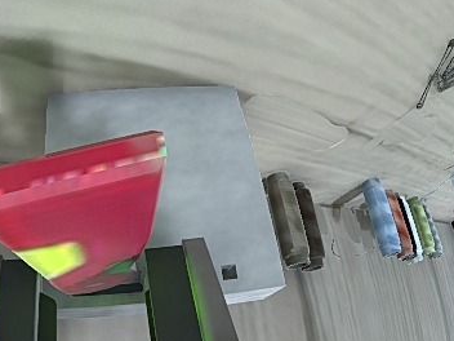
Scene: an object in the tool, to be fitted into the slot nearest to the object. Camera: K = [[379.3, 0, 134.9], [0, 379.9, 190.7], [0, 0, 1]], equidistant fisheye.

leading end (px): (99, 282)
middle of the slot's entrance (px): (107, 283)
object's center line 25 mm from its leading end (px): (92, 264)
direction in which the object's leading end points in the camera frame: [-0.02, 0.39, 0.92]
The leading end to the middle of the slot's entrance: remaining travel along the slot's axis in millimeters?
Hard to tell from nearly end-on: about 2 to 14 mm. A side view would help.
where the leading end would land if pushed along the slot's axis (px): (100, 285)
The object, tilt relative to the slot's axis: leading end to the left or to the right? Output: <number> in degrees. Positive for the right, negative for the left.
0
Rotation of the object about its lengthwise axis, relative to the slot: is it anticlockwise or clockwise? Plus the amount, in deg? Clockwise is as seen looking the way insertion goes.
11 degrees anticlockwise
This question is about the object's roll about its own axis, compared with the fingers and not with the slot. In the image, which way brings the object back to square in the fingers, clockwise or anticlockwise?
clockwise
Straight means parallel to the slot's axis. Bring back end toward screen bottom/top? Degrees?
Toward screen top, 3°
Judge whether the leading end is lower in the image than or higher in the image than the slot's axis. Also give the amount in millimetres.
0.5 mm lower
